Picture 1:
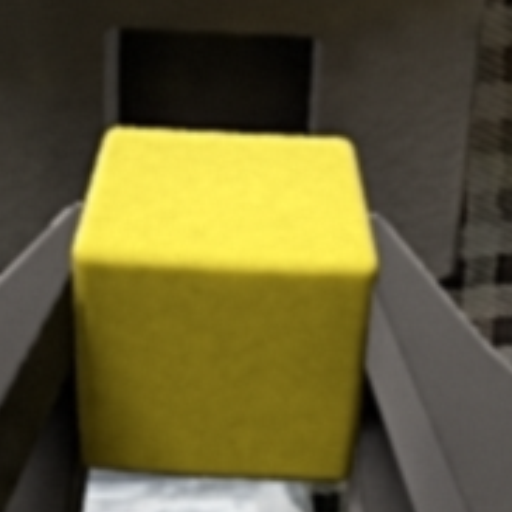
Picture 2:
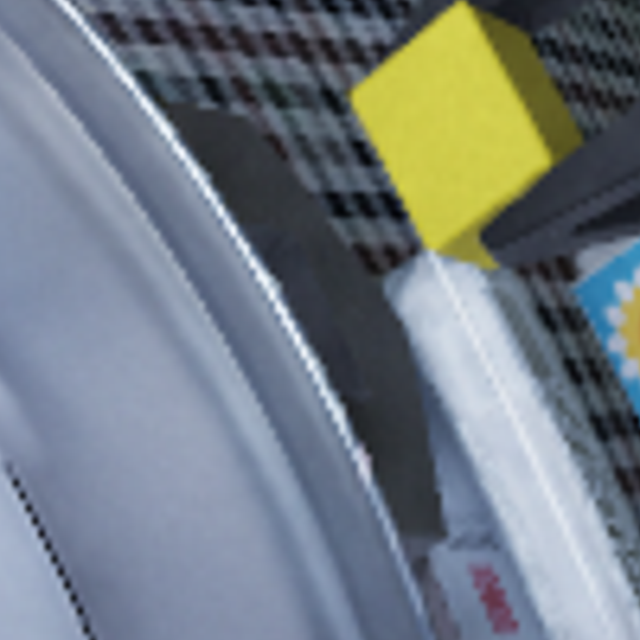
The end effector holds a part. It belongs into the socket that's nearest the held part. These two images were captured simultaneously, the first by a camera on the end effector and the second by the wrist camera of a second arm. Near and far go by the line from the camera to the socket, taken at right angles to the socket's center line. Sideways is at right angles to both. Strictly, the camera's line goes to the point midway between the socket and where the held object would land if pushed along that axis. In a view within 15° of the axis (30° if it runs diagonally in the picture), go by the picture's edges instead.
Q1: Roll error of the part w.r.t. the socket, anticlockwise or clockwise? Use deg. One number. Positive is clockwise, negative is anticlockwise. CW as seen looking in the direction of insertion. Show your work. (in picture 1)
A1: Across its leading end, its midline runs from x=107, y=229 to x=343, y=241
Matched to the socket, that would run from x=107, y=229 to x=343, y=240
So it's rolled about 0°
=> 0
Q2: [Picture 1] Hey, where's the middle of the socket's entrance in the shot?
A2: x=209, y=133
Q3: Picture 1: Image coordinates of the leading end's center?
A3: x=225, y=236
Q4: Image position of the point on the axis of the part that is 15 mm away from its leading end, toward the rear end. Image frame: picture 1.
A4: x=221, y=308
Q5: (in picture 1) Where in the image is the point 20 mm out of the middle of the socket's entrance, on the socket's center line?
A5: x=203, y=189
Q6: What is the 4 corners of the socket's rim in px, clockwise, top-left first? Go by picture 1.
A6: x=104, y=26, x=322, y=36, x=309, y=232, x=104, y=222
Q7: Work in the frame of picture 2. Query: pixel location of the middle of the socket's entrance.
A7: x=292, y=309
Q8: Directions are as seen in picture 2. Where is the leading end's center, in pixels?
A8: x=419, y=185
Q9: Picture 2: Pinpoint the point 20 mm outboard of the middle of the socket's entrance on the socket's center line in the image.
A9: x=374, y=245
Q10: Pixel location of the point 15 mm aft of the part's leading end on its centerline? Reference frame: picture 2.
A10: x=485, y=134
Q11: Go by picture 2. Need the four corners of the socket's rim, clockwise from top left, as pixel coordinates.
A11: x=205, y=216, x=293, y=231, x=374, y=402, x=290, y=392
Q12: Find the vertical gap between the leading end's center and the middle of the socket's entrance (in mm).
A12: 32.7 mm
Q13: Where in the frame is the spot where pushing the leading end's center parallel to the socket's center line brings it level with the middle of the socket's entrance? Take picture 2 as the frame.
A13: x=284, y=291
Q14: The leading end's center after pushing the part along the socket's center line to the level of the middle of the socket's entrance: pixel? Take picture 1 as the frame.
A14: x=231, y=135
